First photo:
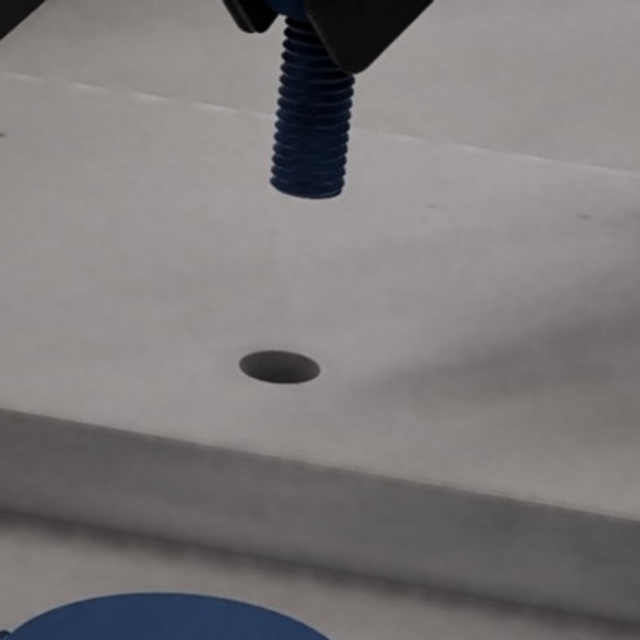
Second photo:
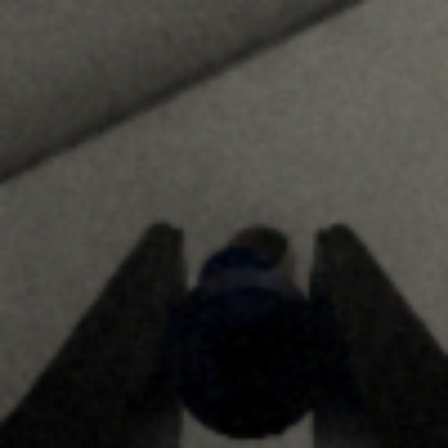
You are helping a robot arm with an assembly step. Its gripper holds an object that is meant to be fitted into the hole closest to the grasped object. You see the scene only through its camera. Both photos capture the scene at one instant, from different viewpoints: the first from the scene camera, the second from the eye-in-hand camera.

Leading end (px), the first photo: [306, 187]
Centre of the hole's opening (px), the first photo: [279, 366]
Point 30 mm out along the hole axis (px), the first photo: [301, 114]
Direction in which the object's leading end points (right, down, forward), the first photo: [-0.10, 0.91, 0.41]
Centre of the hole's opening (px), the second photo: [259, 262]
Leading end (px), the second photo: [237, 283]
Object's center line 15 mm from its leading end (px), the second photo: [241, 319]
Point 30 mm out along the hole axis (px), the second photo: [275, 321]
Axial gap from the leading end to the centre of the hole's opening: 23 mm
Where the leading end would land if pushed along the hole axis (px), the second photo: [230, 244]
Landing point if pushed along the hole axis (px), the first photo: [289, 381]
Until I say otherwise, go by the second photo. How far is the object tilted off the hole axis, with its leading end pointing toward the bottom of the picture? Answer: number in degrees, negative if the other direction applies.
0
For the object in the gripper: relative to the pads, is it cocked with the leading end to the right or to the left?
Left
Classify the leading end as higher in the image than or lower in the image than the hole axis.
Higher
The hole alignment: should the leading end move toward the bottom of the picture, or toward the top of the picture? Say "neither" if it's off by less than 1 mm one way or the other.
Down
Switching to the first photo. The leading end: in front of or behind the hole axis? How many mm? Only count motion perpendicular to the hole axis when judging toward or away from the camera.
4 mm in front
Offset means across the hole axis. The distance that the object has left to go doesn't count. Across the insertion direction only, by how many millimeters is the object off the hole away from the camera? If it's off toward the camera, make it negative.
-4 mm
